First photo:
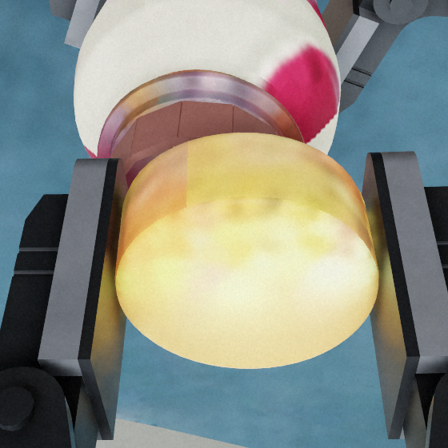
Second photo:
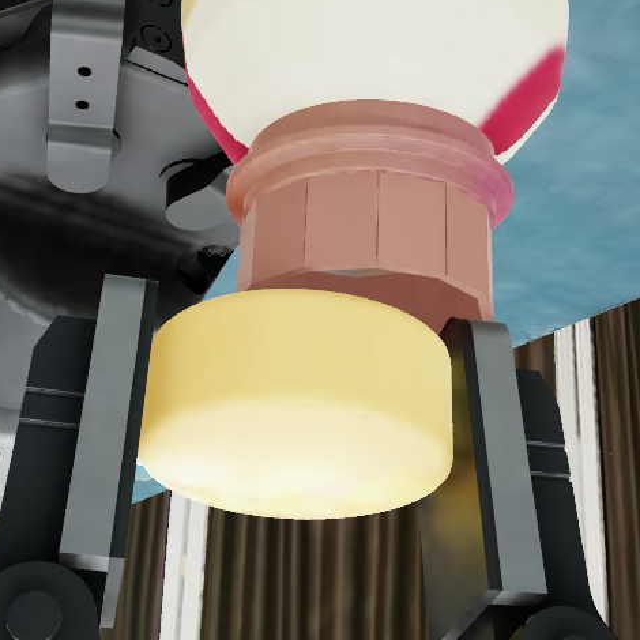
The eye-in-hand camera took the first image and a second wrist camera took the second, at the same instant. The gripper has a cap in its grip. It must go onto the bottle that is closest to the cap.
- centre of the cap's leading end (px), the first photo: (242, 219)
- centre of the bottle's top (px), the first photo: (199, 220)
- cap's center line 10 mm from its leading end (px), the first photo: (242, 265)
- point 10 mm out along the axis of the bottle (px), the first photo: (197, 258)
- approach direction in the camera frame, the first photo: [0.03, -0.54, 0.84]
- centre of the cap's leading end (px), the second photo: (302, 352)
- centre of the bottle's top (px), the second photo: (363, 317)
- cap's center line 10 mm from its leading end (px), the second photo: (299, 424)
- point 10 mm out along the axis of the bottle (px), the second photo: (360, 391)
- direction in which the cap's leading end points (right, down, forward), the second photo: [0.04, -0.86, 0.51]
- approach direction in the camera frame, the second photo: [0.06, -0.91, 0.40]
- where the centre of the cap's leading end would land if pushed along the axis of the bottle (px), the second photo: (304, 319)
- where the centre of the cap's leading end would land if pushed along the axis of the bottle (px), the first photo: (241, 203)

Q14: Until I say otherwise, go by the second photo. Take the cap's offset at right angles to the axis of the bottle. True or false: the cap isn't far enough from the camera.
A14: False

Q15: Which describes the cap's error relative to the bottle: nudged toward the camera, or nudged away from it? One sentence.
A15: It's nudged away from the camera.

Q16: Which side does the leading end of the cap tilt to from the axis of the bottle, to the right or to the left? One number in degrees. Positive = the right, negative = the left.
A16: -1.5

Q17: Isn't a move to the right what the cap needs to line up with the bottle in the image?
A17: Yes

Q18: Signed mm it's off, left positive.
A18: 7.7 mm

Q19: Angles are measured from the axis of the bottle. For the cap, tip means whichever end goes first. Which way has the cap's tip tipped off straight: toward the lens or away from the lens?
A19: Away from the lens, by 7.0°.
